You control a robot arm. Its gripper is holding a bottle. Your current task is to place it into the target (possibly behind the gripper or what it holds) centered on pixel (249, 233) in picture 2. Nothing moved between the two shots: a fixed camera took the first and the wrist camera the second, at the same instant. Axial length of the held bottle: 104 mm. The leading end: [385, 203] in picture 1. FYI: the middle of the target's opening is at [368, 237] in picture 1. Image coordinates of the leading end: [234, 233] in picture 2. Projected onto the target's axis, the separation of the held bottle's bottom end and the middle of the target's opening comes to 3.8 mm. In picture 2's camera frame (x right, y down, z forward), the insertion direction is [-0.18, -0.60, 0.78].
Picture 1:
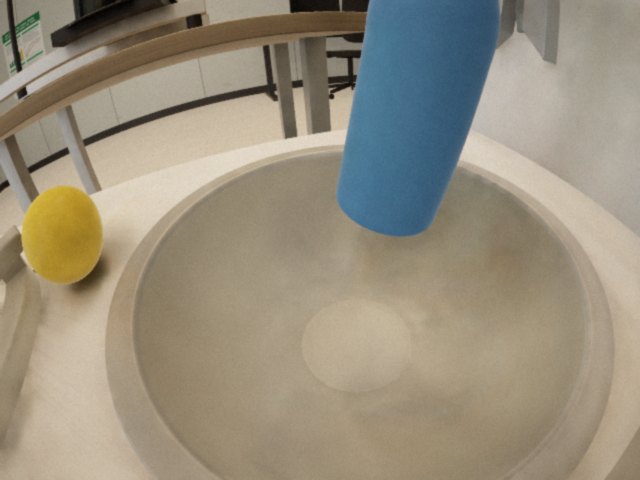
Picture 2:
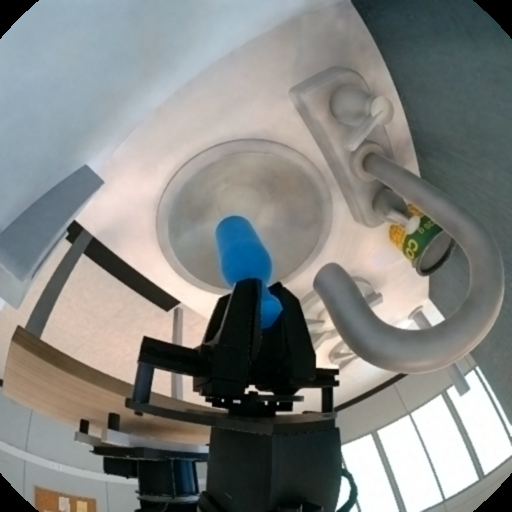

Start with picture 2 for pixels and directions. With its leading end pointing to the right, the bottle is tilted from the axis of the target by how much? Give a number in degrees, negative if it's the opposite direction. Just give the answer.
-4
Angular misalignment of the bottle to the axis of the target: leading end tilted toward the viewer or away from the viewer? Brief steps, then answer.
Leading end at [234, 233]
50 mm back along its center line: [244, 260]
If it were straight, that would be at [242, 273]
The difference has a component of 10.5 px toward the viewer
At about 1.15 px/mm, that's 10.5 / 1.15 = 9.1 mm
Its tail end leans asin(9.1 / 50) = 10° that way, so its leading end points away from the viewer
So: away
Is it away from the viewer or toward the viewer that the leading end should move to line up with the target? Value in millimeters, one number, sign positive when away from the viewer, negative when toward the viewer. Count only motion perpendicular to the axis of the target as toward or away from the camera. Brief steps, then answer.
Picture 2: leading end at [234, 233], target at [249, 233]
Picture 1: leading end at [385, 203], target at [368, 237]
Let g be the gap along the axis, d the offset away from picture 2's camera, and s the offset to the right in picture 2
s ≈ -12.5 mm
In picture 2 it looks -3.4 mm out along the axis: 0.55 g + 0.84 d + 0.05 s = -3.4
In picture 1 it looks 10.9 mm out along the axis: 0.78 g - 0.04 d - 0.62 s = 10.9
Solving: g = 3.7 mm, d = -5.8 mm
So: 5.8
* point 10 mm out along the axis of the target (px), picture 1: [369, 208]
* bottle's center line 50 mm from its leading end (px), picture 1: [428, 44]
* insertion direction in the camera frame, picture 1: [0.07, 0.77, 0.63]
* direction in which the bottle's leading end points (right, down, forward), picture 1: [-0.11, 0.71, 0.69]
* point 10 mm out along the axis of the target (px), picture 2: [251, 239]
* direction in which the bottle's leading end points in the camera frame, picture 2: [-0.21, -0.44, 0.87]
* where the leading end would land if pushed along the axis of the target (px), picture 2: [233, 231]
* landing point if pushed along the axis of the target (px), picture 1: [384, 213]
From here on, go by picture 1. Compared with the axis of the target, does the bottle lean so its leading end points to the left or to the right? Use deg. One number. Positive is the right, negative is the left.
-11
